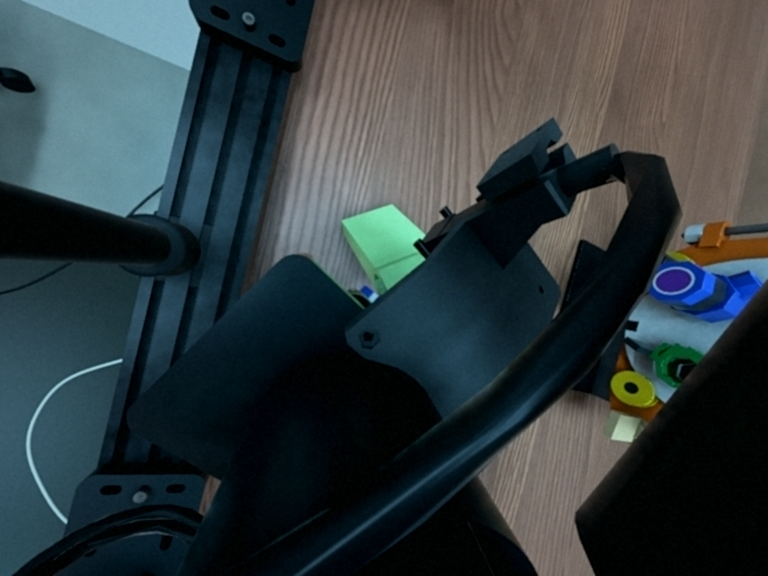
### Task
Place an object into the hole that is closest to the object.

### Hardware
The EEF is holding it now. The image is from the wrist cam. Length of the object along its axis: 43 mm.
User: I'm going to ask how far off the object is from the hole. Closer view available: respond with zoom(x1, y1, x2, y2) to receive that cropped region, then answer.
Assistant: zoom(320, 240, 420, 340)
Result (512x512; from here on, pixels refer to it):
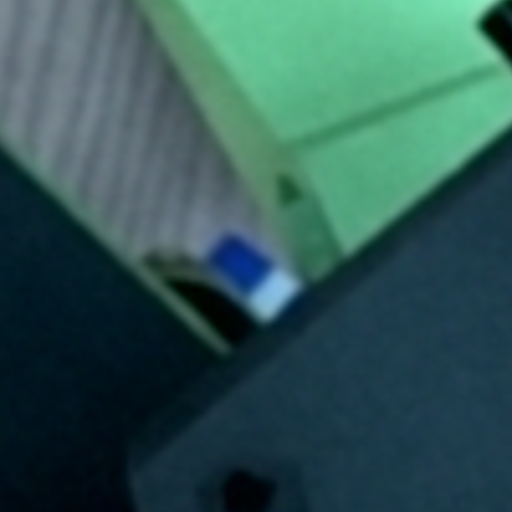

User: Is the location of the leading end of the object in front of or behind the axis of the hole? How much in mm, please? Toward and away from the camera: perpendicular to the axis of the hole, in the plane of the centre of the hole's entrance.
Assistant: Hard to tell from this view: probably between 0 mm and 12 mm behind. I'd look again from closer, or from another side.

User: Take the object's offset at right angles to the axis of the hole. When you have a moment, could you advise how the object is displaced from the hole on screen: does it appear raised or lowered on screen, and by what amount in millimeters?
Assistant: Lowered, 3 mm

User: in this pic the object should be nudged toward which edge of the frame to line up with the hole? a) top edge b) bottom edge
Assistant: a

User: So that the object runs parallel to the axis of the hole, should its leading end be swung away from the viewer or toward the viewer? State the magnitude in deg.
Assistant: Away, 4°
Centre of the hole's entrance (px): (305, 234)
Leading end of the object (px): (272, 271)
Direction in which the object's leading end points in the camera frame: [0.65, -0.74, 0.17]
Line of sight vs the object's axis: 83°
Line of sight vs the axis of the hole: 76°
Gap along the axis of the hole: 5 mm
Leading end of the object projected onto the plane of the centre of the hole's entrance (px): (305, 257)
